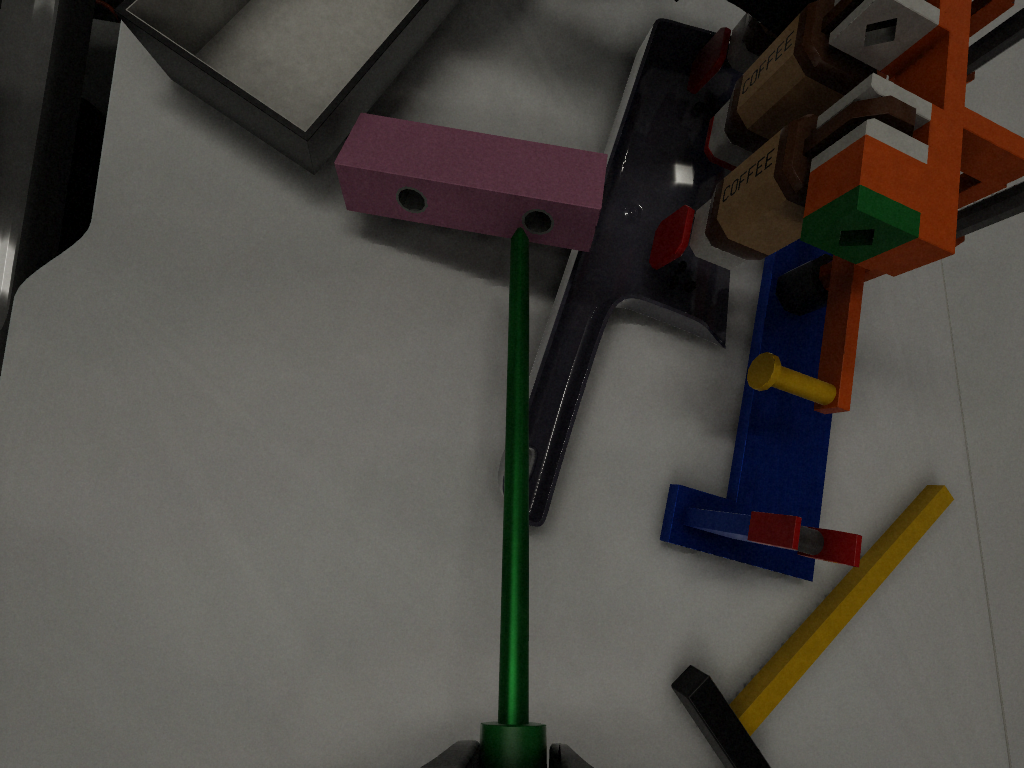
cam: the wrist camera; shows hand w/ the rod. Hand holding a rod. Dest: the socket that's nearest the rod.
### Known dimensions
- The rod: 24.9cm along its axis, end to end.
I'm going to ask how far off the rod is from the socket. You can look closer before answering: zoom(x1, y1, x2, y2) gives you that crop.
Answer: zoom(470, 180, 570, 280)
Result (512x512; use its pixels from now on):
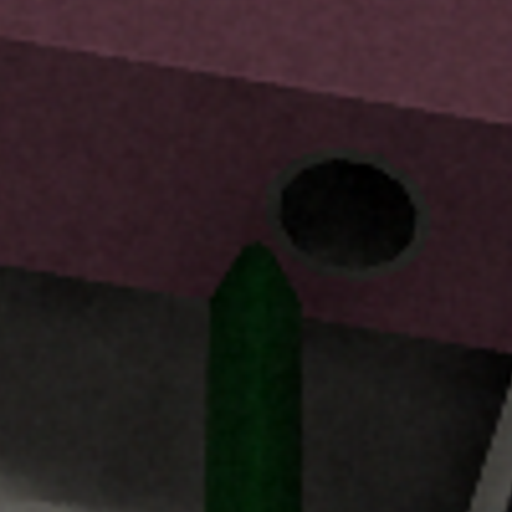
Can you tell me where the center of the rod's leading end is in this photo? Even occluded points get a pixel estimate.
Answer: [255, 253]
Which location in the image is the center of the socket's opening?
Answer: [347, 215]
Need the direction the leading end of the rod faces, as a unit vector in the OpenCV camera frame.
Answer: [0.02, -0.86, 0.50]
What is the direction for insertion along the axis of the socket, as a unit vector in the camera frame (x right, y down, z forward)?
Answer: [0.17, -0.85, 0.50]
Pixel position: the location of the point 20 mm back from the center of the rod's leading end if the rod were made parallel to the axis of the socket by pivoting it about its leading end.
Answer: [221, 403]
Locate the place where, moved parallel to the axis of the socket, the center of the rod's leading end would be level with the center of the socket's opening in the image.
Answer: [266, 205]
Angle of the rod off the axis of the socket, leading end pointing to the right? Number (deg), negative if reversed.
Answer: -9
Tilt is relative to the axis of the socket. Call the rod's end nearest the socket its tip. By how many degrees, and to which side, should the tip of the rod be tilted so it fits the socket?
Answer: 9° to the right
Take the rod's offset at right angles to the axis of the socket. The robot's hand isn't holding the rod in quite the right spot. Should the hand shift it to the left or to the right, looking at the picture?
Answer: It should shift it to the right.
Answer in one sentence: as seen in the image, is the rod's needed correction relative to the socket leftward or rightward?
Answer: Its needed correction is rightward.
